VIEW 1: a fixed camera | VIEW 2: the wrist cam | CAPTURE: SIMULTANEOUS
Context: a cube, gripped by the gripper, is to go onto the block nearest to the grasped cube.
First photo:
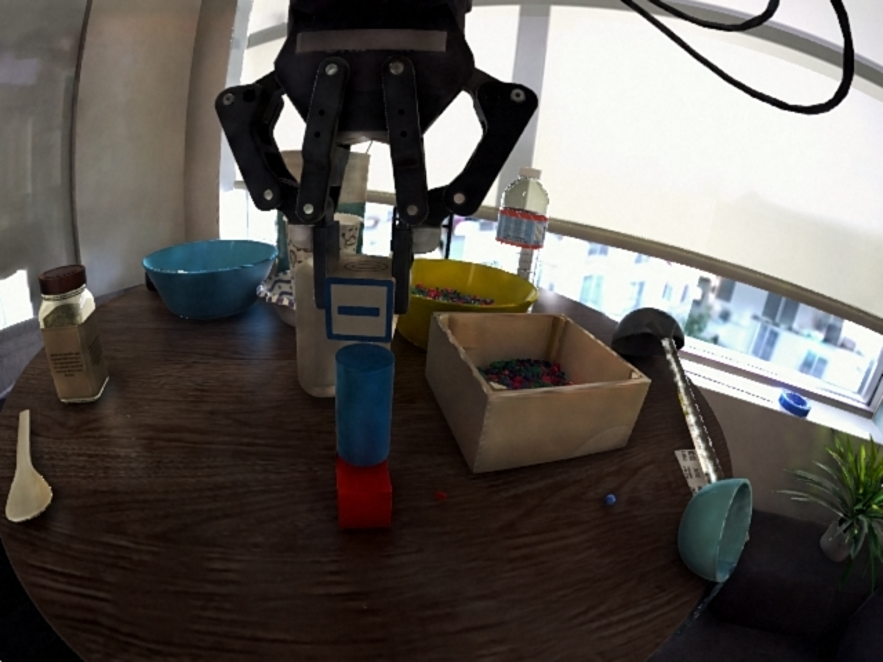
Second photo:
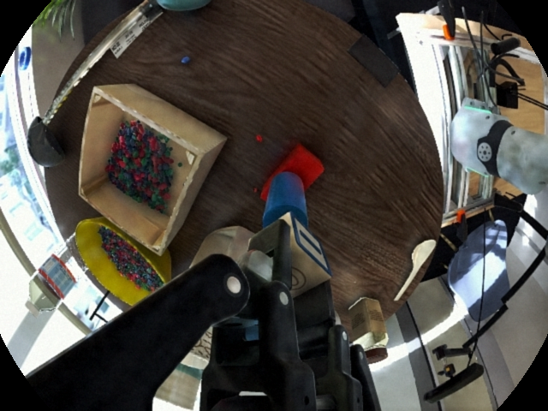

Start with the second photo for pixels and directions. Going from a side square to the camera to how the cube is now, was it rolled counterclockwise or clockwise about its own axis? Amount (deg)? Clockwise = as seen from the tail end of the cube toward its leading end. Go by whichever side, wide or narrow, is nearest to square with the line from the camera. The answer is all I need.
Counterclockwise, 33°
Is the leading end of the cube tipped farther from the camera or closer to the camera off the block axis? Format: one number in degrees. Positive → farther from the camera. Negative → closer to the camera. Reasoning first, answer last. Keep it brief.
If it were straight, the cube would be seen about 39° from end-on
It's seen about 38° from end-on
Its tail end leans 39 - 38 = 1° closer to the camera, so its leading end points farther from the camera
Answer: +1
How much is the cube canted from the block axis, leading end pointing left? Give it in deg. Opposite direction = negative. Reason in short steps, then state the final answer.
Leading end at (284, 241)
10 mm back along its center line: (286, 252)
If it were straight, that would be at (284, 252)
The difference has a component of 1.8 px right
At about 1.86 px/mm, that's 1.8 / 1.86 = 1.0 mm
Its tail end leans asin(1.0 / 10) = 6° that way, so its leading end points left
Answer: +6
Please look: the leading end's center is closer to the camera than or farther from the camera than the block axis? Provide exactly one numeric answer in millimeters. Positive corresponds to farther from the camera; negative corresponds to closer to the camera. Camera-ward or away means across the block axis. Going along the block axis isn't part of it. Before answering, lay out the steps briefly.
The second photo: leading end at (284, 241), block at (285, 225)
The first photo: leading end at (365, 325), block at (365, 355)
Let g be the gap along the axis, d the offset away from the second photo's camera, and s the offset to the right in the second photo
s ≈ 0.3 mm
In the second photo it looks 9.1 mm out along the axis: 0.56 g + 0.83 d = 9.1
In the first photo it looks 13.8 mm out along the axis: 0.89 g + 0.35 d - 0.29 s = 13.8
Solving: g = 15.4 mm, d = 0.6 mm
Answer: +0.6
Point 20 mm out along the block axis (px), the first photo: (366, 317)
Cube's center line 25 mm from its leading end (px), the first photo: (364, 276)
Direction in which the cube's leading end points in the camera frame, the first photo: [-0.06, 0.88, 0.46]
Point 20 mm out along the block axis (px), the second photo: (284, 245)
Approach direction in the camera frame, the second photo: [0.07, -0.48, 0.87]
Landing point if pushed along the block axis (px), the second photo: (285, 226)
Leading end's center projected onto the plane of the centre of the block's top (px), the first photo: (363, 354)
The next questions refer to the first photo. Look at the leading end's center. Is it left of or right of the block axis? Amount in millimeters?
Left, 0.6 mm
